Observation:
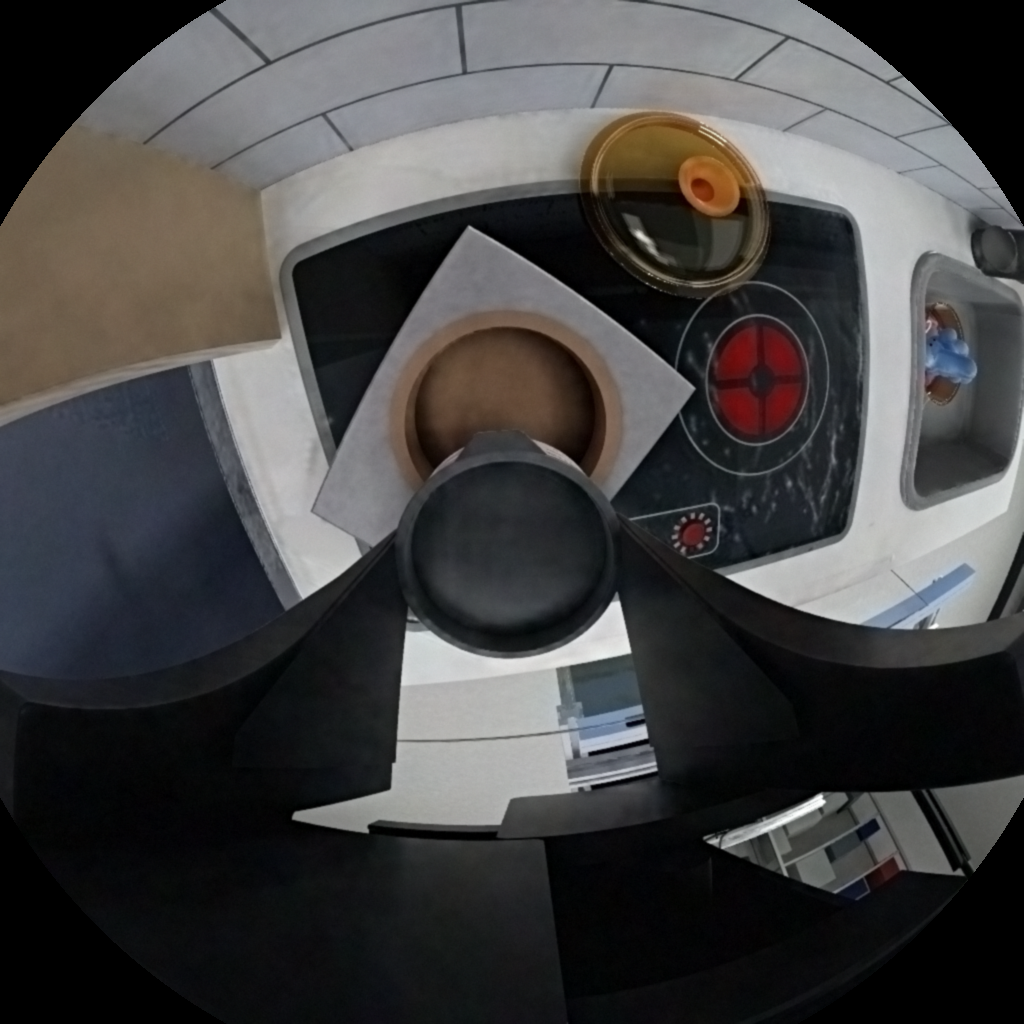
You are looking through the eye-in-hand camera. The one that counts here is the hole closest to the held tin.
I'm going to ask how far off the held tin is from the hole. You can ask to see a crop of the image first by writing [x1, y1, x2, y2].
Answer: [260, 200, 750, 690]
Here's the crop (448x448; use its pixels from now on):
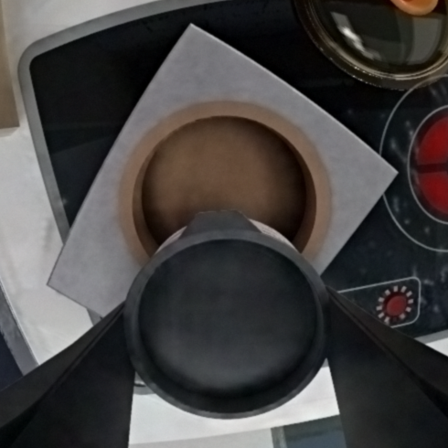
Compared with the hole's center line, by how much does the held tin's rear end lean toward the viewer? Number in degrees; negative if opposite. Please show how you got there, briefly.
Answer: If it were straight, the held tin would be seen about 28° from end-on
It's seen about 21° from end-on
Its rear end leans 28 - 21 = 7° toward the viewer, so its leading end points away from the viewer
Answer: 7
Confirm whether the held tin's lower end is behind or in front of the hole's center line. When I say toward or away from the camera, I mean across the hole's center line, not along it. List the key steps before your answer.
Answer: Leading end at [227, 302], hole at [224, 209]
Gap along the axis ≈ 8.6 mm
Pushed straight in, it lands at [226, 292]
Its miss has a component of 82.7 px away from the viewer
Scale that way ≈ 2.48 px/mm
Offset = 82.7 / 2.48 = 33.3 mm
Answer: behind
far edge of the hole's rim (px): [228, 293]
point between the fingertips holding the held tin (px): [223, 300]
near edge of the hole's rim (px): [220, 115]
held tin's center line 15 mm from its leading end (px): [227, 318]
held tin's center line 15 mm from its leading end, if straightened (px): [228, 323]
